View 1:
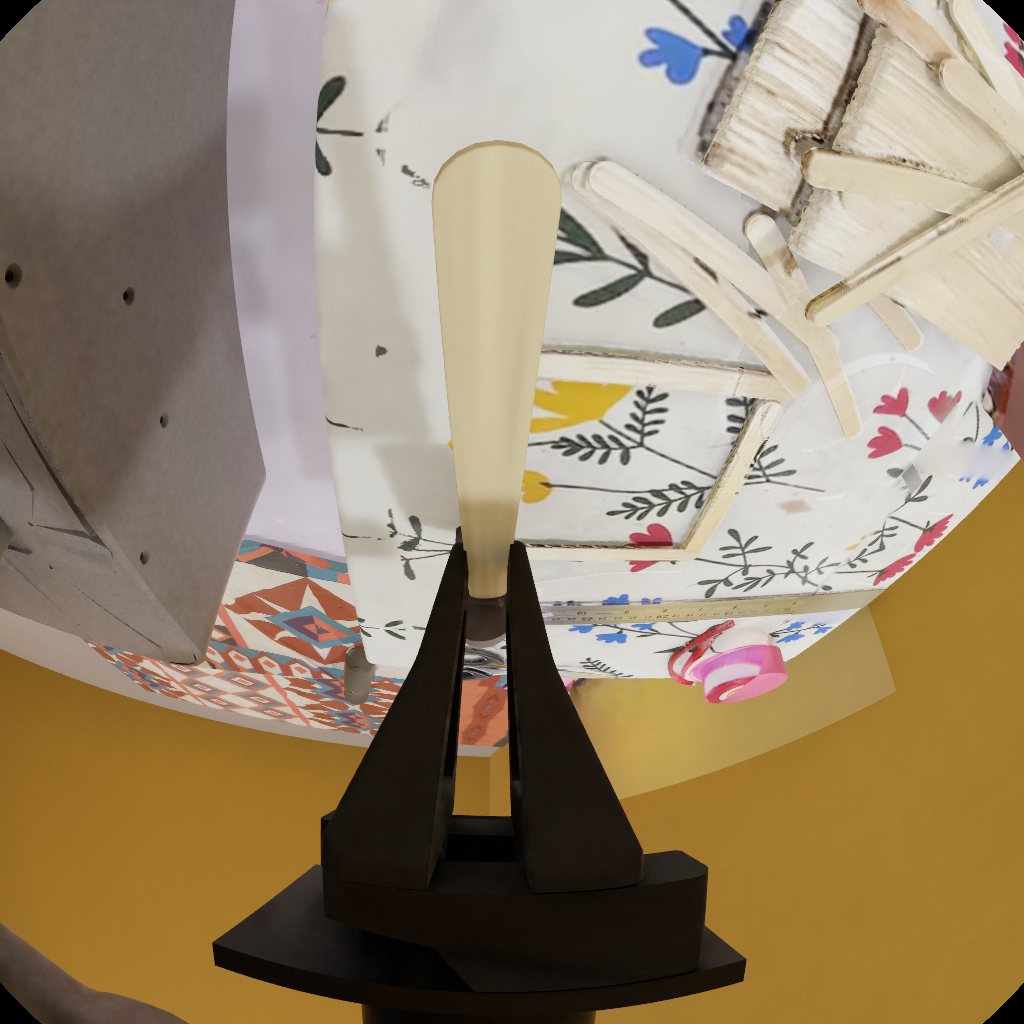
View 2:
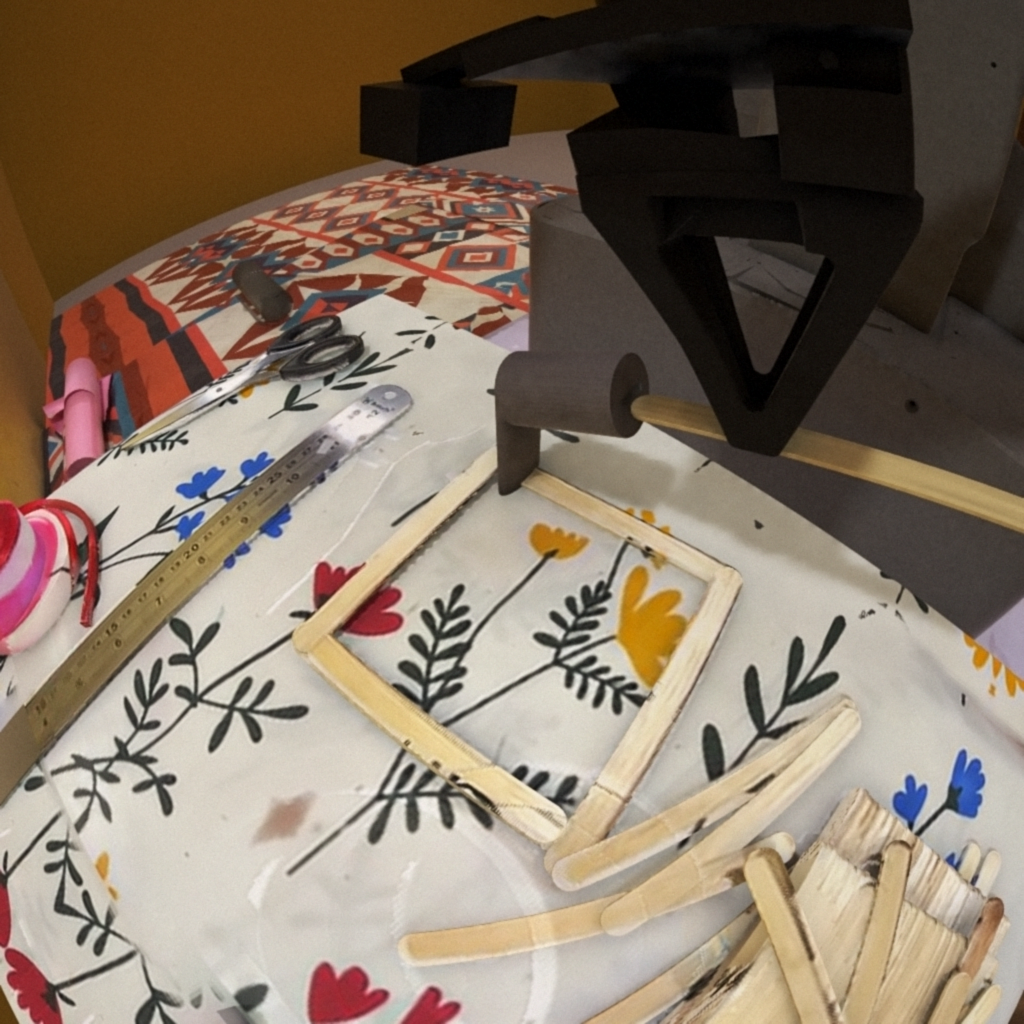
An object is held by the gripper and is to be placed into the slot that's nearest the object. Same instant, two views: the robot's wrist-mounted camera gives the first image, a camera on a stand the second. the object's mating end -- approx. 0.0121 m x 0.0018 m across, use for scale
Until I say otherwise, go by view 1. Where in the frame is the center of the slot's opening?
(480, 601)

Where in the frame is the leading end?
(487, 595)

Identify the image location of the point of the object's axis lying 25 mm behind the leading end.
(487, 572)

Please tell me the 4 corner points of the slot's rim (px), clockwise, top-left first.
(461, 596), (499, 598), (499, 605), (460, 603)

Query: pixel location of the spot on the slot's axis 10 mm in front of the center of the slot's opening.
(479, 596)

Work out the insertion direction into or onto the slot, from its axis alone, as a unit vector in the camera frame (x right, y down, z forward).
[-0.05, 0.32, 0.95]

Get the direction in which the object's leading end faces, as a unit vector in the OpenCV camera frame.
[-0.05, 0.43, 0.90]

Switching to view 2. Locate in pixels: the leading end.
(632, 404)

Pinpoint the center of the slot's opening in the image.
(631, 395)

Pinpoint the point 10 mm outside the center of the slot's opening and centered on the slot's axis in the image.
(660, 398)

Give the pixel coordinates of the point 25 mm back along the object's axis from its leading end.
(709, 420)

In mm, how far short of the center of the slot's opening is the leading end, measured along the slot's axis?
1.5 mm

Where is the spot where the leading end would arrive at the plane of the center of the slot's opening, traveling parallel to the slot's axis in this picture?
(628, 403)

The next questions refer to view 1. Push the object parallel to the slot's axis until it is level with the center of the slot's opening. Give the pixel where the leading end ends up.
(487, 596)

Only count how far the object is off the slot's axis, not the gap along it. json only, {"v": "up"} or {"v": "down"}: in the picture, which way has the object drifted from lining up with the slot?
{"v": "up"}

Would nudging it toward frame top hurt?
Yes

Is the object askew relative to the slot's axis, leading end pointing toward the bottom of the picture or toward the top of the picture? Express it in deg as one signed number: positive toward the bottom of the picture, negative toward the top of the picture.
7

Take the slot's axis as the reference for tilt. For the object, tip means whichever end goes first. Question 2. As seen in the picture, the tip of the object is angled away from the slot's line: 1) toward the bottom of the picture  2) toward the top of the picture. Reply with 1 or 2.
1

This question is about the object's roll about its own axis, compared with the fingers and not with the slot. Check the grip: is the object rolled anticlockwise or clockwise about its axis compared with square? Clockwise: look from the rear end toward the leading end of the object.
Anticlockwise

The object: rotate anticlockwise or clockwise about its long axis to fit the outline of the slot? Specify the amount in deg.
Clockwise, 7°

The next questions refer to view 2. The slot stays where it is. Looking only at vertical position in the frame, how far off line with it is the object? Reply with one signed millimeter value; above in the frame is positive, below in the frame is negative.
-2.6 mm

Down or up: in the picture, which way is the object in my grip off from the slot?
down
